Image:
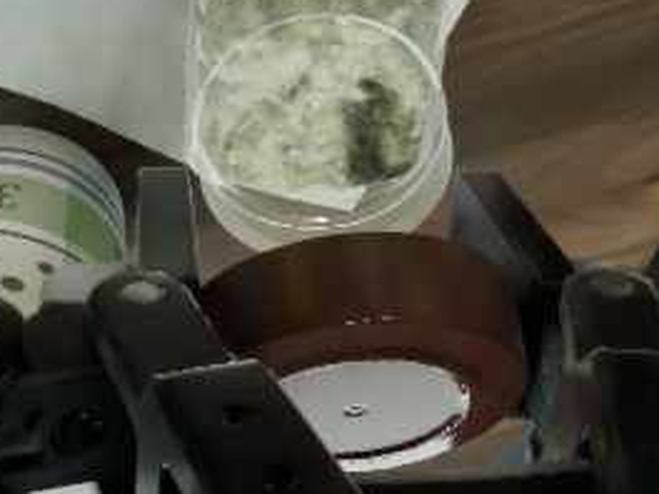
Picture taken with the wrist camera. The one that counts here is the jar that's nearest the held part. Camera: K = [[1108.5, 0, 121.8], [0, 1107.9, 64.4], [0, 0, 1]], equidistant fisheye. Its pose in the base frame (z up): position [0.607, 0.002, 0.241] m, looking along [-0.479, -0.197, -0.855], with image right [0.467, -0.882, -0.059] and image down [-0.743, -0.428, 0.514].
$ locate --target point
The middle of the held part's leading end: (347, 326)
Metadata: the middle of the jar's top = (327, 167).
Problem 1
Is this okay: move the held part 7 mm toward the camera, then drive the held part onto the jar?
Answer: No. Tilt the held part's tail end 15 deg toward the camera, pivoting on its leading end. Then make that move, and guide it straight on.
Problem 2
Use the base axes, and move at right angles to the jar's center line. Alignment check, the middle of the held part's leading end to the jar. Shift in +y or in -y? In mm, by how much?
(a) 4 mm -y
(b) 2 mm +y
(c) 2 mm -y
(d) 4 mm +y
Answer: d
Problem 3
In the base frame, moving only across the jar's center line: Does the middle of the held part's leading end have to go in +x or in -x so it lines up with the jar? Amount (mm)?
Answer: 6 mm +x
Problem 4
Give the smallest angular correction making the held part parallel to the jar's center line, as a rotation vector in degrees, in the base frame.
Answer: [-9, 13, 0]
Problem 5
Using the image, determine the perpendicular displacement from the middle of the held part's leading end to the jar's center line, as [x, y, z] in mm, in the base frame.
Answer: [5.5, 4.2, 0.0]
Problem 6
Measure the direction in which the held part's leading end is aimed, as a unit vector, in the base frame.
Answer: [0.22, 0.15, -0.96]
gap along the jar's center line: 26 mm
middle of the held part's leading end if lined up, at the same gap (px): (345, 288)
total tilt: 15 deg
